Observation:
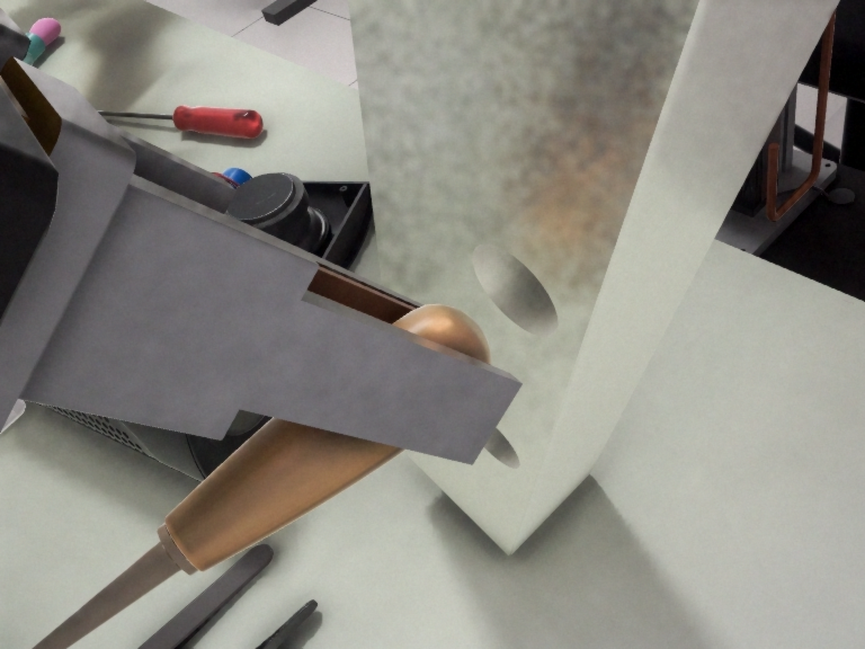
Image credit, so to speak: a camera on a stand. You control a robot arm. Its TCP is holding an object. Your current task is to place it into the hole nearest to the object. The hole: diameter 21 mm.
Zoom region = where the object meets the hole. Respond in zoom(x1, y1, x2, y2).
zoom(120, 119, 650, 649)
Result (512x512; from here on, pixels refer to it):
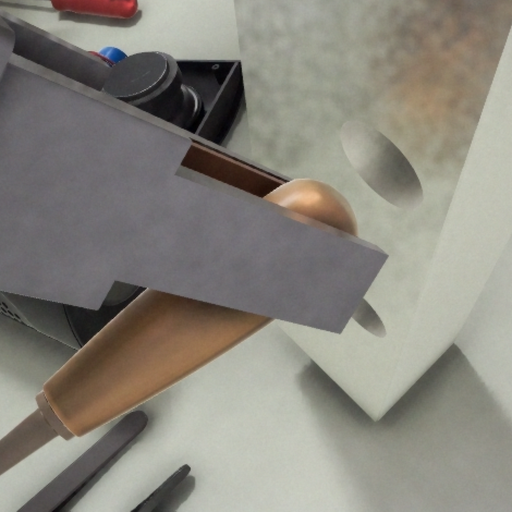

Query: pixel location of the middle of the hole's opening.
[380, 166]

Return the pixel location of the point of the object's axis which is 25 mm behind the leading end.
[235, 283]

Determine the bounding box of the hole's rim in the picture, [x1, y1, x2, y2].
[340, 120, 423, 210]

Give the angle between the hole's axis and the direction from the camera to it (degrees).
66

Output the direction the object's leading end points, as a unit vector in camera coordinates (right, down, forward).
[0.79, -0.58, 0.22]

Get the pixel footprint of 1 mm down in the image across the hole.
5.4

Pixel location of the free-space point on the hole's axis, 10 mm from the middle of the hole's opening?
[343, 199]

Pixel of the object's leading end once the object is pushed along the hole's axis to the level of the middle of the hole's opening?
[382, 168]

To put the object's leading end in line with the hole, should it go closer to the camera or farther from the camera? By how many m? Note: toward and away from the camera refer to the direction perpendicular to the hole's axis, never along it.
0.0002 m farther

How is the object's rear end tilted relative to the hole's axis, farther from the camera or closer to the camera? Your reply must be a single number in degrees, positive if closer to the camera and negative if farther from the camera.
-6

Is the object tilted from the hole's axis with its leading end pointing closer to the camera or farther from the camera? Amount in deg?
6° closer

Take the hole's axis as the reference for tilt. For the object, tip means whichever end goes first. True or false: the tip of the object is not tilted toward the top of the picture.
True

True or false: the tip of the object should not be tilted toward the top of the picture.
False
